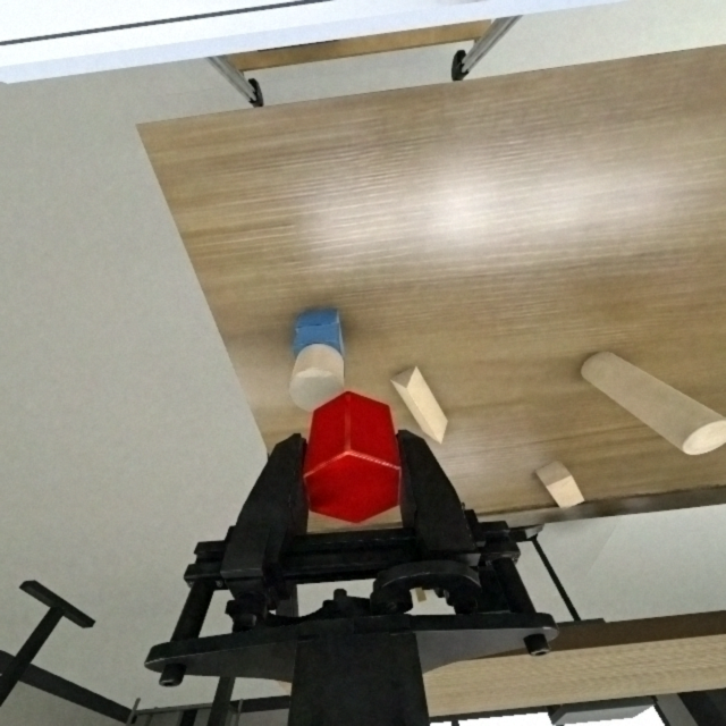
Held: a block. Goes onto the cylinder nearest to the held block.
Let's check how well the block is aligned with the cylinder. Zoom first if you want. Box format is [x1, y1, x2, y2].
[230, 340, 420, 530]
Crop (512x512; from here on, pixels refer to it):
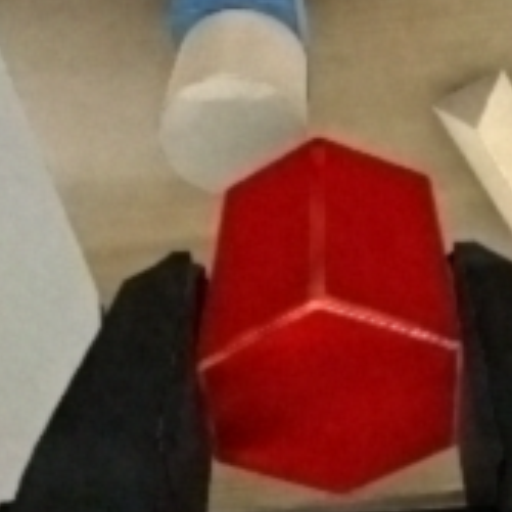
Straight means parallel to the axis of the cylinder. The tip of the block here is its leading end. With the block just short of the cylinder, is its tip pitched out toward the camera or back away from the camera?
Back away from the camera
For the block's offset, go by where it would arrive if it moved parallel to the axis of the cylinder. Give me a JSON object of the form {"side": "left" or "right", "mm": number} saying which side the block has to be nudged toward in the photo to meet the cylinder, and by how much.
{"side": "left", "mm": 20}
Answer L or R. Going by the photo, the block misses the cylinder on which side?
R
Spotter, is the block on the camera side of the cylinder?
No
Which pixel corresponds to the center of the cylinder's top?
(231, 139)
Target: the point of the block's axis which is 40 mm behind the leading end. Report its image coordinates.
(331, 409)
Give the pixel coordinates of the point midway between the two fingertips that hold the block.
(329, 293)
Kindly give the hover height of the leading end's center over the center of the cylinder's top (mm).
14 mm
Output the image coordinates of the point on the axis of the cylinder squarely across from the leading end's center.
(223, 183)
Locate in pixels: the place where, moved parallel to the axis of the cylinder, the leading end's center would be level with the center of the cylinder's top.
(329, 180)
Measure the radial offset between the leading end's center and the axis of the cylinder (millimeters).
22 mm
